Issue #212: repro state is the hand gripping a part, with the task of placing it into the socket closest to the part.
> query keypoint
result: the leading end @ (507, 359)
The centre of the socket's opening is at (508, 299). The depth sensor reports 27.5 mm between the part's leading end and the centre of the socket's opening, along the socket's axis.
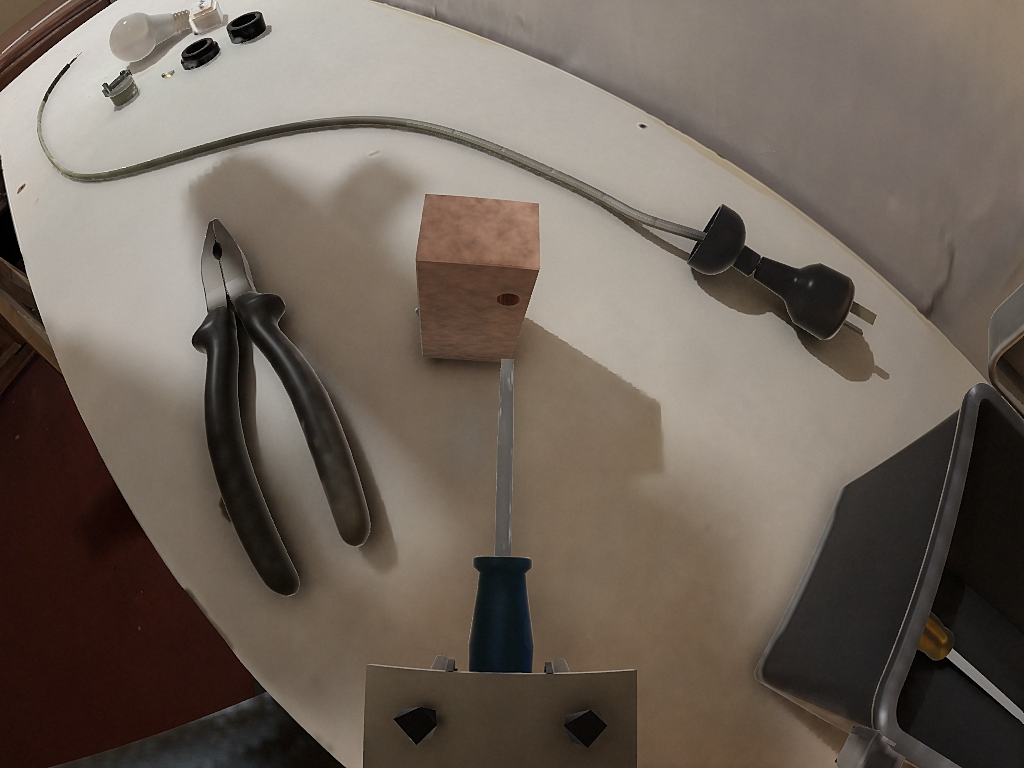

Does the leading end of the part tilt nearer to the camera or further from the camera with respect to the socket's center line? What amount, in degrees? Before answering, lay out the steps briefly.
If it were straight, the part would be seen about 65° from end-on
It's seen about 66° from end-on
Its back end leans 66 - 65 = 1° further from the camera, so its leading end points nearer to the camera
So: 1° nearer
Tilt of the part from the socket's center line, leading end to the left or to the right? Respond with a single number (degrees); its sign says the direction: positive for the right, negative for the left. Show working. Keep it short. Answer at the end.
Leading end at (507, 359)
50 mm back along its center line: (503, 507)
If it were straight, that would be at (504, 506)
The difference has a component of 0.5 px to the left
At about 3.23 px/mm, that's 0.5 / 3.23 = 0.2 mm
Its back end leans asin(0.2 / 50) = 0° that way
So: 0
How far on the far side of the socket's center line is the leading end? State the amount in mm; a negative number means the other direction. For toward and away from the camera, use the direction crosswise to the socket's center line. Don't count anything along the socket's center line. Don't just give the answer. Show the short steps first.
Leading end at (507, 359), socket at (508, 299)
Gap along the axis ≈ 27.5 mm
Pushed straight in, it lands at (508, 291)
Its miss has a component of 8.6 px nearer to the camera
Scale that way ≈ 1.43 px/mm
Offset = 8.6 / 1.43 = 6.0 mm
So: -6.0
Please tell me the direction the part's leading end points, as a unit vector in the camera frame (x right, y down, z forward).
[0.02, -0.93, 0.36]
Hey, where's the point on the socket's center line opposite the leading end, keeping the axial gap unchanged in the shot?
(506, 366)
